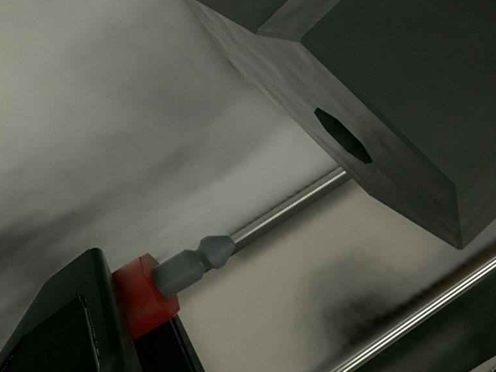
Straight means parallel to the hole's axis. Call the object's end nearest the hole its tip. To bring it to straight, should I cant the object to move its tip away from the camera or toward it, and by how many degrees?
Tip away from the camera, 6°
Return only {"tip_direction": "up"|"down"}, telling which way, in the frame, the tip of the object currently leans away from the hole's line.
{"tip_direction": "down"}
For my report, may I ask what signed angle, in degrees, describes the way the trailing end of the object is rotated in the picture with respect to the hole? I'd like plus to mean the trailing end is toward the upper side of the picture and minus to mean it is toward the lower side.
+13°
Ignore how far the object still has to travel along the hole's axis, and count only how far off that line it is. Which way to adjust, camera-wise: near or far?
Near.
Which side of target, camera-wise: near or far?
Far.
